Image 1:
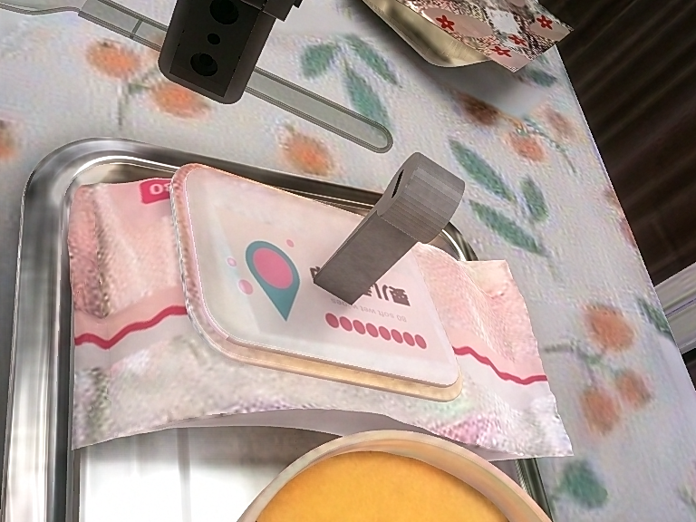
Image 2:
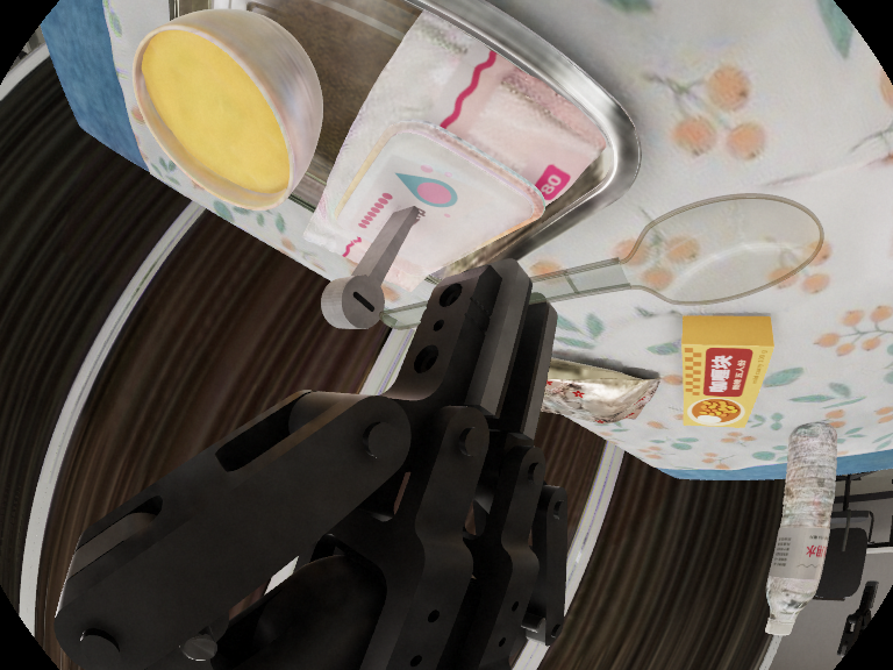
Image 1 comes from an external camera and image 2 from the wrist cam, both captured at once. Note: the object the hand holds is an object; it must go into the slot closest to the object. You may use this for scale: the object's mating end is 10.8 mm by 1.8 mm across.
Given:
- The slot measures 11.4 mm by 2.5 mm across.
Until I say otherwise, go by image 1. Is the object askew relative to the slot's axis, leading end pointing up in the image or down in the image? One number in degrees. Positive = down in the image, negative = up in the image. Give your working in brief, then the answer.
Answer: Leading end at [392, 144]
50 mm back along its center line: [220, 67]
If it were straight, that would be at [233, 42]
The difference has a component of 28.4 px down in the image
At about 3.87 px/mm, that's 28.4 / 3.87 = 7.3 mm
Its tail end leans asin(7.3 / 50) = 8° that way, so its leading end points up in the image
So: -8
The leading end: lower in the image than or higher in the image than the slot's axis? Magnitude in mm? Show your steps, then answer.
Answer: Leading end at [392, 144], slot at [397, 183]
Gap along the axis ≈ 6.3 mm
Pushed straight in, it lands at [411, 156]
Its miss has a component of 29.8 px up in the image
Scale that way ≈ 3.69 px/mm
Offset = 29.8 / 3.69 = 8.1 mm
So: 8.1 mm higher
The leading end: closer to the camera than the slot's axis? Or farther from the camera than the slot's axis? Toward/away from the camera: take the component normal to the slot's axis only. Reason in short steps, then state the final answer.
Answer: Image 1: leading end at [392, 144], slot at [397, 183]
Image 2: leading end at [384, 322], slot at [364, 301]
Let g be the gap along the axis, d the offset away from image 1's camera, and s the offset downward in image 1
s ≈ -8.1 mm
In image 1 it looks 6.9 mm out along the axis: 0.98 g + 0.2 d = 6.9
In image 2 it looks 7.1 mm out along the axis: 0.59 g + 0.81 d = 7.1
Solving: g = 6.2 mm, d = 4.3 mm
So: farther
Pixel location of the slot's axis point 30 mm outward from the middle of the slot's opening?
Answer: [303, 124]
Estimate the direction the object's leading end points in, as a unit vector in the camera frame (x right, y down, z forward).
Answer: [0.90, 0.37, 0.21]
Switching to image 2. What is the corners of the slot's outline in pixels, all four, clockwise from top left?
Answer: [355, 290], [375, 307], [372, 313], [352, 295]
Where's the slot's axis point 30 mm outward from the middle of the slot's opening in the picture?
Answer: [420, 298]
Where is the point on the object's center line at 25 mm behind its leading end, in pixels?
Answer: [431, 311]
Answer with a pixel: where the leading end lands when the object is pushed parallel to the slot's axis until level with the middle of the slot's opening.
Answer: [374, 322]
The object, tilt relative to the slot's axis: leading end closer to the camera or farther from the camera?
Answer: farther
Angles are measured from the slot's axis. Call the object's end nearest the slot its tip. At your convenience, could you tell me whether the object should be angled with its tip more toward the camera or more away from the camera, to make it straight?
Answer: Toward
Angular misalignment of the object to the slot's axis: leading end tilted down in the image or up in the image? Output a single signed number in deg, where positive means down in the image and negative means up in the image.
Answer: 8
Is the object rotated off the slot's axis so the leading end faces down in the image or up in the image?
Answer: down
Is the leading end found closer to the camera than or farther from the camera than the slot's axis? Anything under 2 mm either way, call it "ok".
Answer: farther
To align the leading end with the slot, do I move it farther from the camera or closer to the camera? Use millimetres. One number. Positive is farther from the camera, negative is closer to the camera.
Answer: -4.6
